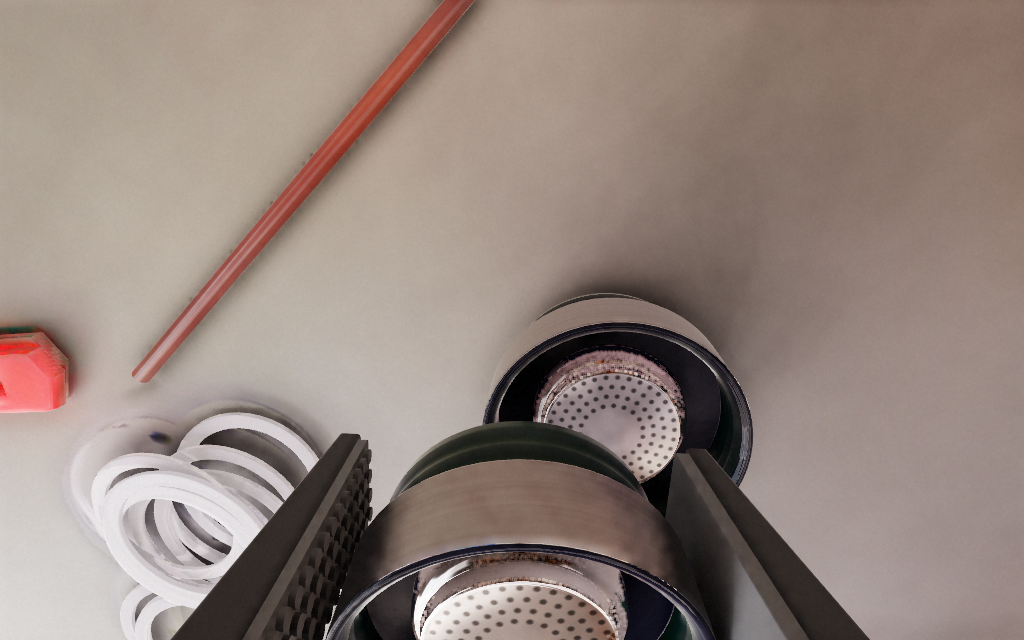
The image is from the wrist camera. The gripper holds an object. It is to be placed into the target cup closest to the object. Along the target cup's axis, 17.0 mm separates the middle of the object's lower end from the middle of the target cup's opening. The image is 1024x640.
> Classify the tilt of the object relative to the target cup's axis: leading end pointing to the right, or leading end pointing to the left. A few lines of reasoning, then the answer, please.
Leading end at (518, 525)
20 mm back along its center line: (519, 601)
If it were straight, that would be at (512, 596)
The difference has a component of 6.1 px to the right
At about 4.99 px/mm, that's 6.1 / 4.99 = 1.2 mm
Its rear end leans asin(1.2 / 20) = 3° that way, so its leading end points to the left
Answer: Left

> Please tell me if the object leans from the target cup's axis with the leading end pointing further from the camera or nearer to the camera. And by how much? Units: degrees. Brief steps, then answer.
If it were straight, the object would be seen about 41° from end-on
It's seen about 46° from end-on
Its rear end leans 46 - 41 = 5° further from the camera, so its leading end points nearer to the camera
Answer: Nearer, 5°

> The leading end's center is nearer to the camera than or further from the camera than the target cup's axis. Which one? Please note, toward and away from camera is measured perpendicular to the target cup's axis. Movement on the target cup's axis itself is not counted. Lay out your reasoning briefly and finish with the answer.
Leading end at (518, 525), target cup at (614, 447)
Gap along the axis ≈ 17.0 mm
Pushed straight in, it lands at (522, 479)
Its miss has a component of 30.2 px further from the camera
Scale that way ≈ 3.27 px/mm
Offset = 30.2 / 3.27 = 9.2 mm
Answer: Further
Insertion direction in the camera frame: [0.07, -0.35, 0.94]
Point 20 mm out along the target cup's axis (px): (623, 500)
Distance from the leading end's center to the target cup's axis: 25.6 mm
